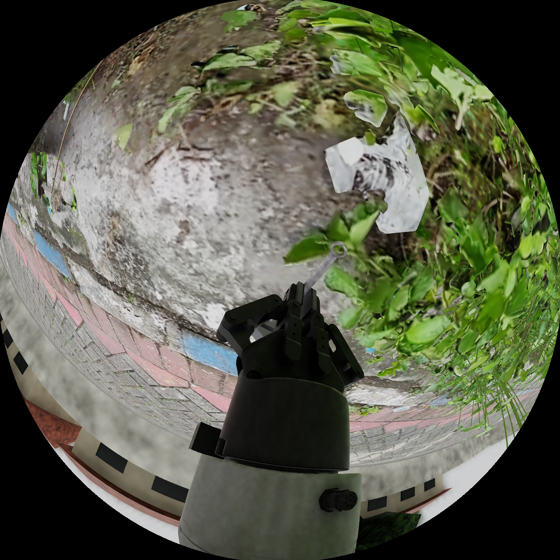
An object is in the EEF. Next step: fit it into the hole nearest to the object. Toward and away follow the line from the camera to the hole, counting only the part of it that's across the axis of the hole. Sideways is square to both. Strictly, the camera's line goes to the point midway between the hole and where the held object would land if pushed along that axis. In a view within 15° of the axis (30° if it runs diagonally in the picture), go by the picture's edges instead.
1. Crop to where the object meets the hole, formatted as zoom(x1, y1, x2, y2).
zoom(220, 300, 320, 400)
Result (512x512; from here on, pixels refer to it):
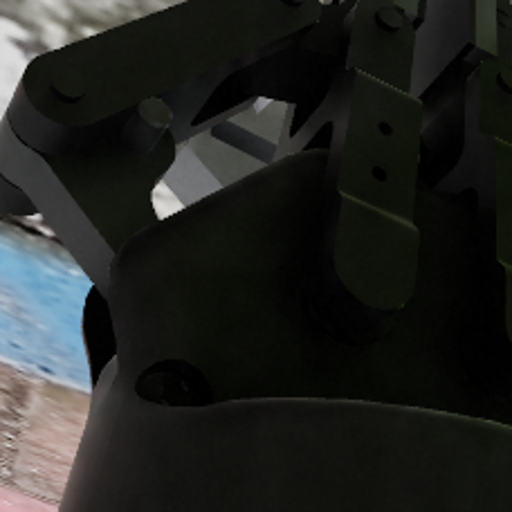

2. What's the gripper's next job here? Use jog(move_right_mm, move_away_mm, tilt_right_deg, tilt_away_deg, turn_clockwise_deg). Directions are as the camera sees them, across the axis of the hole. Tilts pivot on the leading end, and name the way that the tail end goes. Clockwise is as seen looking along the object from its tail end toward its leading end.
jog(0.0, 2.2, 0, 5, -11)
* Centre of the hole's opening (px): (254, 146)
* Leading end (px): (277, 121)
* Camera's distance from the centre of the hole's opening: 28.1 cm
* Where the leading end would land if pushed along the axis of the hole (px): (251, 150)
